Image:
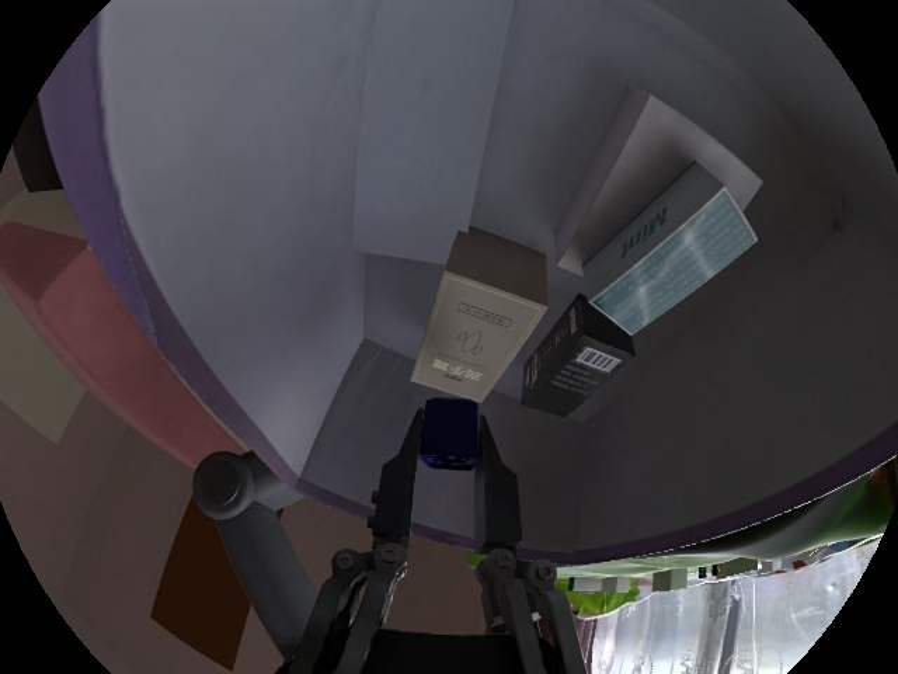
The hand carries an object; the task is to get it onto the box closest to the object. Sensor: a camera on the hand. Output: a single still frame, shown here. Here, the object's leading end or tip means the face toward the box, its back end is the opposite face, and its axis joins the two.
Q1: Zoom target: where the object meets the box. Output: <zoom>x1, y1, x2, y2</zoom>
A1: <zoom>400, 170, 710, 480</zoom>
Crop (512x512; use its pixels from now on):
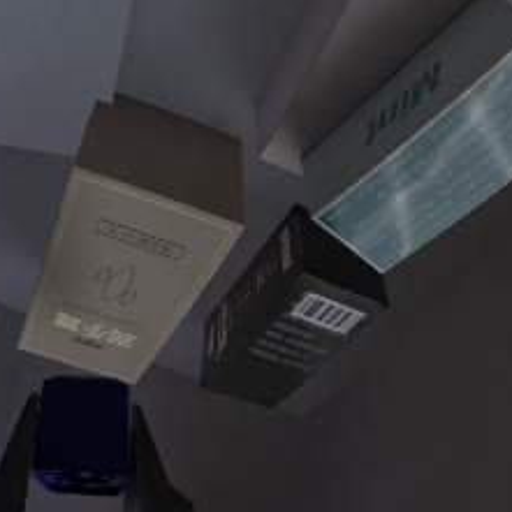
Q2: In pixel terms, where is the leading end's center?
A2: (88, 400)
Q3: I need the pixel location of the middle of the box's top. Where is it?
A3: (110, 299)
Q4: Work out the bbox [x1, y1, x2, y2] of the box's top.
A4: [15, 166, 247, 385]
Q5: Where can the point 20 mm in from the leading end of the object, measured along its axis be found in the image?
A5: (82, 469)
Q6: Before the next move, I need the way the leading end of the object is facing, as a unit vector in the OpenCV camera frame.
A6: [0.07, -0.87, 0.49]
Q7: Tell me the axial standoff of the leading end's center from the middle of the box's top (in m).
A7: 0.0376 m
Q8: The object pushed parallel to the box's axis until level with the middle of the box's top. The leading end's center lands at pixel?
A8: (110, 300)
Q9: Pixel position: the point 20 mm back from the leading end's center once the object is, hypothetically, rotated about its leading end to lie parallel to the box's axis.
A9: (73, 463)
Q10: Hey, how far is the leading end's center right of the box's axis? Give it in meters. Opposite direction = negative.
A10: -0.0002
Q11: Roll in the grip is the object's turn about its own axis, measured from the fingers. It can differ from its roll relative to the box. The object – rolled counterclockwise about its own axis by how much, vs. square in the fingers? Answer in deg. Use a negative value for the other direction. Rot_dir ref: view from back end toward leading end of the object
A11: 7
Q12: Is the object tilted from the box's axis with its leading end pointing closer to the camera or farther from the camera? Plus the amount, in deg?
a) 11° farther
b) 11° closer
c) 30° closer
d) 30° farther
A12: b
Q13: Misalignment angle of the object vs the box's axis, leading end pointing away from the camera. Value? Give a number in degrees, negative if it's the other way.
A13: -11
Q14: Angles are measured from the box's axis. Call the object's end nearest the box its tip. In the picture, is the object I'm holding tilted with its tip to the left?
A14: Yes
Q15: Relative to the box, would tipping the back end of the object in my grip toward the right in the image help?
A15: No
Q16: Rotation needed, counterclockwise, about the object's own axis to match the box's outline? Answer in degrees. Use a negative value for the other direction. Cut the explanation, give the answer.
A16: -15
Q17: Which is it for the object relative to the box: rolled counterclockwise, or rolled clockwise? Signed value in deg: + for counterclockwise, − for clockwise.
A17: 15
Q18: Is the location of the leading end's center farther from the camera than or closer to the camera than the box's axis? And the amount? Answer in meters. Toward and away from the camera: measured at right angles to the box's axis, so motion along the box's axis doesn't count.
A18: farther, 0.0002 m
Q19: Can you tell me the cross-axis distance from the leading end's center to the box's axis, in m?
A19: 0.0003 m
